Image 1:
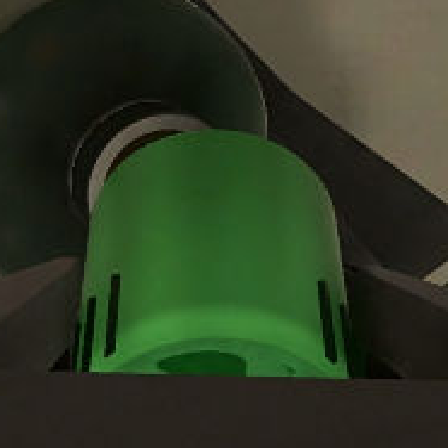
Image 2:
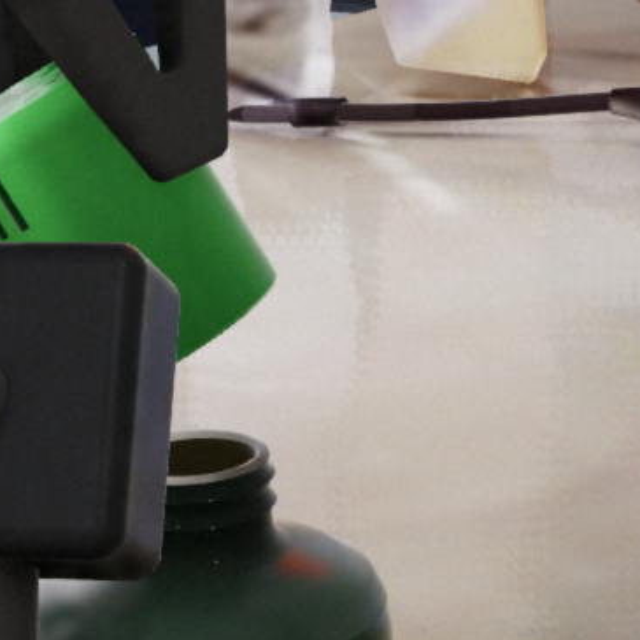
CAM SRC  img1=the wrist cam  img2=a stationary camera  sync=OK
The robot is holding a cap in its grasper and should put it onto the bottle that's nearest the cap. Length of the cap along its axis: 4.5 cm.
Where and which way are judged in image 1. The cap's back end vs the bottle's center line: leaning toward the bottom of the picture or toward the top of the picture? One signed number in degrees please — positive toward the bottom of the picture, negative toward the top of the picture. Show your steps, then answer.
Leading end at (212, 232)
30 mm back along its center line: (214, 363)
If it were straight, that would be at (299, 298)
The difference has a component of 61.7 px toward the bottom of the picture
At about 7.02 px/mm, that's 61.7 / 7.02 = 8.8 mm
Its back end leans asin(8.8 / 30) = 17° that way, so its leading end points toward the top of the picture
So: 17

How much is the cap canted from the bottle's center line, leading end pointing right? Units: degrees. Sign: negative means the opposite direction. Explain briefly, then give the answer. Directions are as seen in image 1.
Leading end at (212, 232)
30 mm back along its center line: (214, 363)
If it were straight, that would be at (299, 298)
The difference has a component of 74.8 px left
At about 7.09 px/mm, that's 74.8 / 7.09 = 10.6 mm
Its back end leans asin(10.6 / 30) = 21° that way, so its leading end points right
So: 21

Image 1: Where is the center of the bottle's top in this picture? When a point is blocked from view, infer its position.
(165, 191)

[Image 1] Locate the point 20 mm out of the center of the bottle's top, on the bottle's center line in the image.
(211, 227)

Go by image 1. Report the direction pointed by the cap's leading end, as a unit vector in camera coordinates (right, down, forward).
[-0.01, -0.57, 0.82]

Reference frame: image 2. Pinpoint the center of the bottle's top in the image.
(191, 452)

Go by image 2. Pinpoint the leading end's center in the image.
(179, 334)

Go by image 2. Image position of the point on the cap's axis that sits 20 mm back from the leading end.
(112, 228)

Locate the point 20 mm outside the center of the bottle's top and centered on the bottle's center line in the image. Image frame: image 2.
(182, 333)

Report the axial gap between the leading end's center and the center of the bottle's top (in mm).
20.1 mm

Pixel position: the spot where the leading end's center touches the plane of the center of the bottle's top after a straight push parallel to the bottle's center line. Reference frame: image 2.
(188, 454)

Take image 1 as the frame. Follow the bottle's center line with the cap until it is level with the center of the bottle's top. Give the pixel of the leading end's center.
(166, 196)
